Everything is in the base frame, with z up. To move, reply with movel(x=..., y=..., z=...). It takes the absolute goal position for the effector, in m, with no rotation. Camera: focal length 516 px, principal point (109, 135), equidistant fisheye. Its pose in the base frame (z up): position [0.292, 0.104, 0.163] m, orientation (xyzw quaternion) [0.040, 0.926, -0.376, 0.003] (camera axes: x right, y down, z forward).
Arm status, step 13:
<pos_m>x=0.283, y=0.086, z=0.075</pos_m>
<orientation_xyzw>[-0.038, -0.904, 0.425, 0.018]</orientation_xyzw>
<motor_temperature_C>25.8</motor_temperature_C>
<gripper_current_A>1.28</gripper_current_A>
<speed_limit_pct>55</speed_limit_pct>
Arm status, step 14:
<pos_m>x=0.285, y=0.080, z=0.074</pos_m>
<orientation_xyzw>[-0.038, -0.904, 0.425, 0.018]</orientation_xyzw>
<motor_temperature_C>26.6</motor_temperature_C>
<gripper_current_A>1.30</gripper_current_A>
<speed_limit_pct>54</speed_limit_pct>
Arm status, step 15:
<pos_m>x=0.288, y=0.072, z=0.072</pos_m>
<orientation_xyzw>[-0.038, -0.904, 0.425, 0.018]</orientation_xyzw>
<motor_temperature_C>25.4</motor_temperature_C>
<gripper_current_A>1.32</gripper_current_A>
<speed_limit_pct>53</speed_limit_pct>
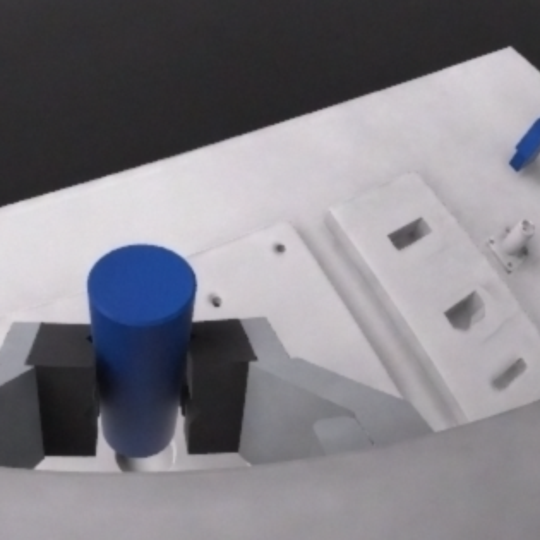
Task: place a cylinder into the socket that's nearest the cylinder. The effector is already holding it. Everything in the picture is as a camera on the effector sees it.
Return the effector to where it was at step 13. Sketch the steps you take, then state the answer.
Now at x=0.288, y=0.072, z=0.072
Move by x=-0.005, y=0.014, z=0.003
x: 0.288 - 0.005 = 0.283
y: 0.072 + 0.014 = 0.086
z: 0.072 + 0.003 = 0.075
Answer: movel(x=0.283, y=0.086, z=0.075)
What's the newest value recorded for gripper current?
1.32 A
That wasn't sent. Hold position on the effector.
movel(x=0.288, y=0.072, z=0.072)
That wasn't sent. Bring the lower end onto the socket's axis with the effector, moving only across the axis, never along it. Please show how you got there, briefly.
Now at x=0.288, y=0.072, z=0.072
Move by x=-0.002, y=0.000, z=0.000
x: 0.288 - 0.002 = 0.286
y: 0.072 + 0.000 = 0.072
z: 0.072 + 0.000 = 0.072
Answer: movel(x=0.286, y=0.072, z=0.072)
